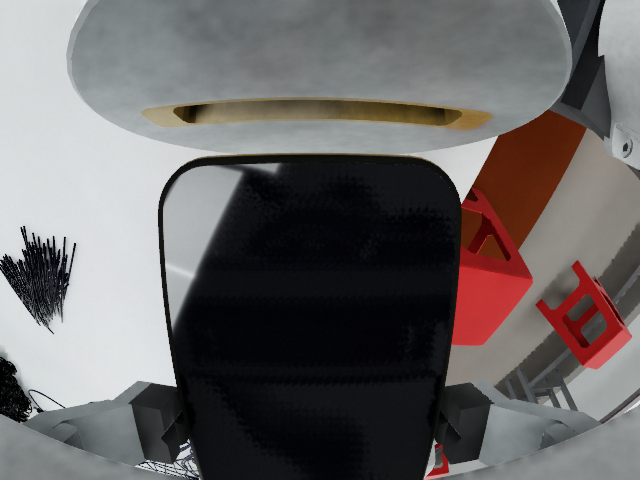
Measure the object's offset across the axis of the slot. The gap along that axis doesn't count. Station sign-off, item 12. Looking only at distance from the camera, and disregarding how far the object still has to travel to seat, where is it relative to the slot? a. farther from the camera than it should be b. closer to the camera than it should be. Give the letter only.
b
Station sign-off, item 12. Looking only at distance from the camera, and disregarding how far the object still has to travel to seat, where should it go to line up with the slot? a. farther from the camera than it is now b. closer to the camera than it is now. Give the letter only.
a
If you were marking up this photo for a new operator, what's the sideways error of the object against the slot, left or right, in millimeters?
Left, 2.4 mm
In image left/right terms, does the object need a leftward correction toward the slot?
No
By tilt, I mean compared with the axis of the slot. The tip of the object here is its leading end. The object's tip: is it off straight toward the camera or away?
Toward, by 3.7°.
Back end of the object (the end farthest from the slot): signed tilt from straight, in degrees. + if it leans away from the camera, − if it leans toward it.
3.7°
